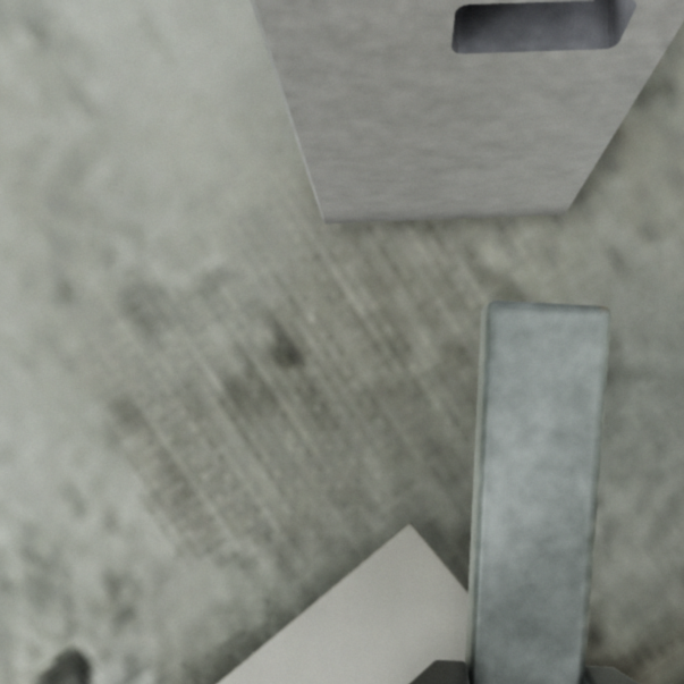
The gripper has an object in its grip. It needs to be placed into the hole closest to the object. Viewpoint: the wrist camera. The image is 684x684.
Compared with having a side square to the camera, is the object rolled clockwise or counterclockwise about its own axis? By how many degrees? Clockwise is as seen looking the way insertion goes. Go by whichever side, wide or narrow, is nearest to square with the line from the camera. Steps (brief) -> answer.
Across its leading end, its midline runs from (484, 301) to (606, 308)
Square to the camera, that would run from (483, 303) to (609, 306)
So it's rolled about 13° clockwise
Answer: clockwise, 13°

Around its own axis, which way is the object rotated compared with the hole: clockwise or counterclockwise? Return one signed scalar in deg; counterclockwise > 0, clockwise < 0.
-4

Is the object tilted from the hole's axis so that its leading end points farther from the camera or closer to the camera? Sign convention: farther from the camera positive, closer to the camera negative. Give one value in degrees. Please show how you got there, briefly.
If it were straight, the object would be seen about 80° from end-on
It's seen about 84° from end-on
Its tail end leans 84 - 80 = 4° farther from the camera, so its leading end points closer to the camera
Answer: -4

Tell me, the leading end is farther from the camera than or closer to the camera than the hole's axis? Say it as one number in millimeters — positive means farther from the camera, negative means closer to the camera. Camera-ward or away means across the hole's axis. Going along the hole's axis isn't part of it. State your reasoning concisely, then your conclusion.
Leading end at (545, 305), hole at (540, 28)
Gap along the axis ≈ 28.1 mm
Pushed straight in, it lands at (537, 38)
Its miss has a component of 9.6 px farther from the camera
Scale that way ≈ 4.47 px/mm
Offset = 9.6 / 4.47 = 2.1 mm
Answer: 2.1

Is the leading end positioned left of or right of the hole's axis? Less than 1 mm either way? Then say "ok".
ok

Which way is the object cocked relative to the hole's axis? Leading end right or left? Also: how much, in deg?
right, 5°
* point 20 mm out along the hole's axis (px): (546, 224)
